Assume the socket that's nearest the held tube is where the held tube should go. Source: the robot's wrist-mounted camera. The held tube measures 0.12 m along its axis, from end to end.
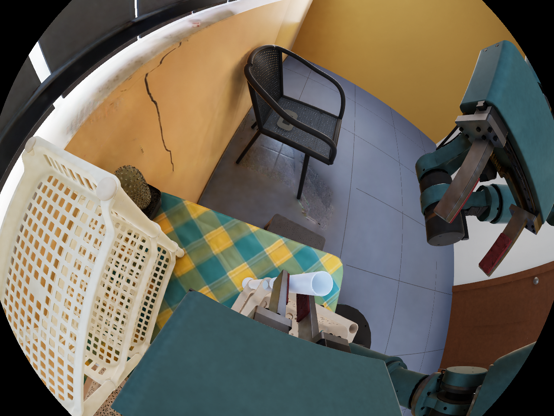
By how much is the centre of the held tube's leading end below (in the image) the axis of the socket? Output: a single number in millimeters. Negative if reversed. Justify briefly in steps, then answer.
Leading end at (275, 283), socket at (268, 285)
Gap along the axis ≈ 13.6 mm
Pushed straight in, it lands at (272, 283)
Its miss has a component of 1.6 px toward the top of the picture
Scale that way ≈ 0.75 px/mm
Offset = 1.6 / 0.75 = 2.1 mm
=> -2.1
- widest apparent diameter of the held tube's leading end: 12 px
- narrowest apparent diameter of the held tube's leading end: 12 px
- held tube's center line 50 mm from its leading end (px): (288, 283)
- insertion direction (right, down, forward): [-0.28, 0.35, 0.90]
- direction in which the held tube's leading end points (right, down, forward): [-0.28, 0.34, 0.90]
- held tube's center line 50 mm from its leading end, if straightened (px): (288, 283)
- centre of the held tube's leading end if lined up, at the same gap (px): (271, 285)
